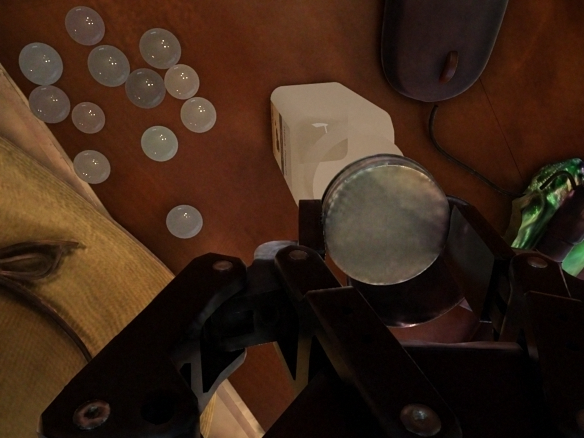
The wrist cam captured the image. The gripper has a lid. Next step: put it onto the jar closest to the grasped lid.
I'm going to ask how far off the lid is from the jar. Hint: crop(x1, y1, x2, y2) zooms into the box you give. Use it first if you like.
crop(250, 30, 520, 300)
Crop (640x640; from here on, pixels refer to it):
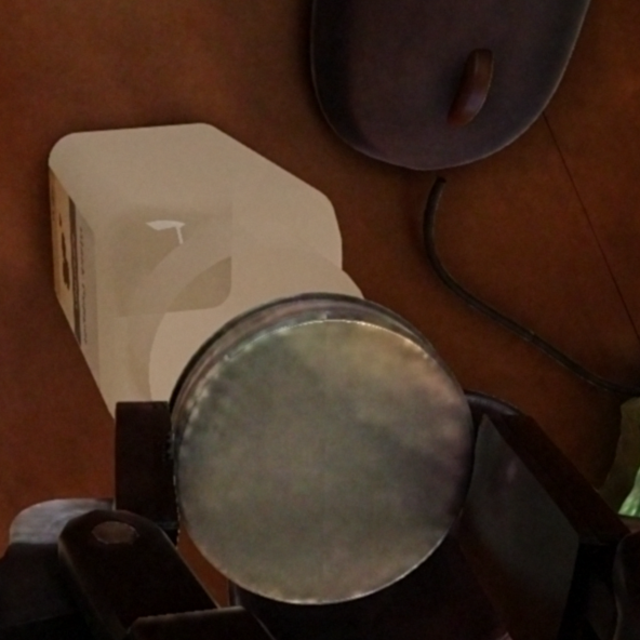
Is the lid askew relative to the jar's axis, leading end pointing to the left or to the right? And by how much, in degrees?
Right, 9°
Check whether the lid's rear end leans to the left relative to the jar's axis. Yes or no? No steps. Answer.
Yes
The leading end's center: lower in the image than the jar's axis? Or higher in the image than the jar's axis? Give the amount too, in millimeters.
Lower, 4.7 mm
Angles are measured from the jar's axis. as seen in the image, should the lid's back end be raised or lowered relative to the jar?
it should be lowered.
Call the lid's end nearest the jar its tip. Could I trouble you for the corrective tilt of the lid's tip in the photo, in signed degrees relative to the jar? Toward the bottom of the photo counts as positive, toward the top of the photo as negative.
-7°
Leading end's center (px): (309, 440)
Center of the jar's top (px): (262, 363)
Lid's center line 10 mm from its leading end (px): (322, 463)
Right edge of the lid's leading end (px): (459, 437)
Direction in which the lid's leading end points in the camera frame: [-0.01, -0.32, 0.95]
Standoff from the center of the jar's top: 20.0 mm
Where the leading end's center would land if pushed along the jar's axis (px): (268, 389)
